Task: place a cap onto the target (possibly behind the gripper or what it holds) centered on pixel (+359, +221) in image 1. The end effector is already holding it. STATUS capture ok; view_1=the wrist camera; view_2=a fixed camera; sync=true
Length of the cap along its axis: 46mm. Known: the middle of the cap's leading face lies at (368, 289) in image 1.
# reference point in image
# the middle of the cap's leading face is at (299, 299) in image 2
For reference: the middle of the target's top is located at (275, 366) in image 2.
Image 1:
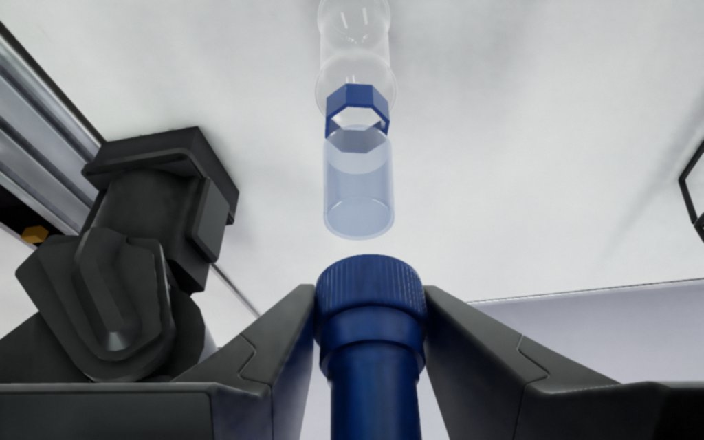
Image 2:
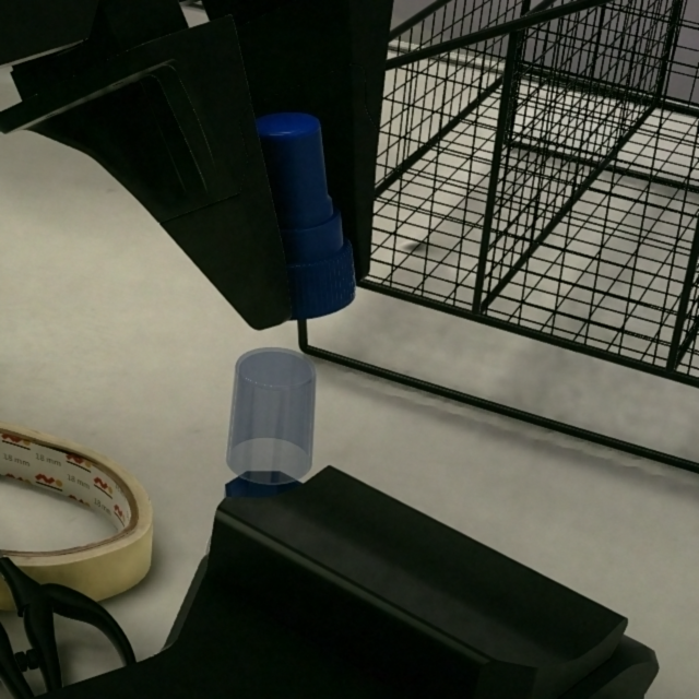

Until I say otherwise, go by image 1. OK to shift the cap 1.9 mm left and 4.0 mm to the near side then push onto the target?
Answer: Not yet. Swing the cap's rear end 11° to the far side, pivoting on its leading end. Then make that move, and slide it straight on.
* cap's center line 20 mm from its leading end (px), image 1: (372, 359)
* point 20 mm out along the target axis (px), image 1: (360, 283)
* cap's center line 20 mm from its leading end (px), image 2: (291, 222)
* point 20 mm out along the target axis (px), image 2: (281, 296)
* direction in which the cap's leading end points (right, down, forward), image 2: [0.07, 0.91, 0.41]
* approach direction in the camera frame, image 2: [-0.08, 0.86, 0.50]
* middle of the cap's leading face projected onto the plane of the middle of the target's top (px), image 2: (293, 368)
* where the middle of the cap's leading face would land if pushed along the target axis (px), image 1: (366, 229)
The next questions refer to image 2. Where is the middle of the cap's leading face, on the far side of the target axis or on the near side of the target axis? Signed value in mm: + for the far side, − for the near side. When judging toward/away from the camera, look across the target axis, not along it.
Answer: -0.4
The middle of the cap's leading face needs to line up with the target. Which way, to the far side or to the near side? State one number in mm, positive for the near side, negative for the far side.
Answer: -0.4
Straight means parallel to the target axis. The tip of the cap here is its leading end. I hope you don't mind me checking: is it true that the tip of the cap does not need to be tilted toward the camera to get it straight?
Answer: Yes
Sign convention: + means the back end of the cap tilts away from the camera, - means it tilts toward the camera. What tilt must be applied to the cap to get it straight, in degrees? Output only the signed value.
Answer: -6
